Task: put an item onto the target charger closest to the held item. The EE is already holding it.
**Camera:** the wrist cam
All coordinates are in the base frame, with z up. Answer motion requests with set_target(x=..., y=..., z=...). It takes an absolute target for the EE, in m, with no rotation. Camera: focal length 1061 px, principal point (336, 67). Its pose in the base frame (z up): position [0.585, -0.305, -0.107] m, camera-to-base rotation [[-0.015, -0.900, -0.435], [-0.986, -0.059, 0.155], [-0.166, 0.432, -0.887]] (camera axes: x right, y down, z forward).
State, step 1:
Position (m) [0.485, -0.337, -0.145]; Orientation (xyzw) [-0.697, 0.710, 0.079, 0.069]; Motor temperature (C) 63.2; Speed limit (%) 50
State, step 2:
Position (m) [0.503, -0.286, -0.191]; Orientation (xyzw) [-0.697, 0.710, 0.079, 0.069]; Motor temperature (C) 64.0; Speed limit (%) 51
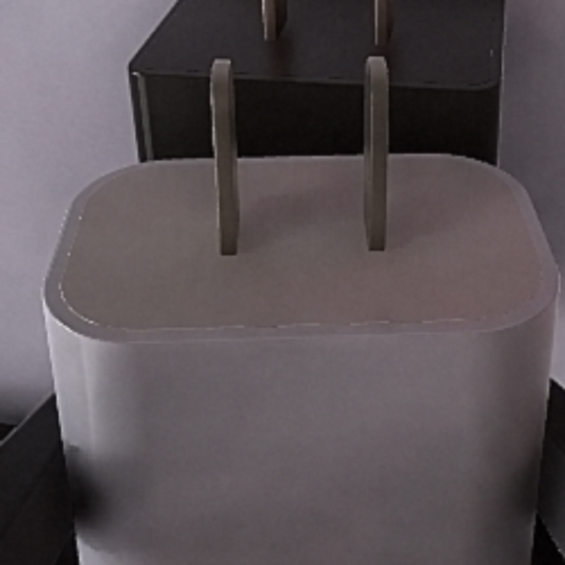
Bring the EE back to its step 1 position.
set_target(x=0.485, y=-0.337, z=-0.145)
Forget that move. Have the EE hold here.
set_target(x=0.503, y=-0.286, z=-0.191)
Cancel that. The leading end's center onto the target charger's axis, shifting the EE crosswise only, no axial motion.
set_target(x=0.503, y=-0.286, z=-0.191)
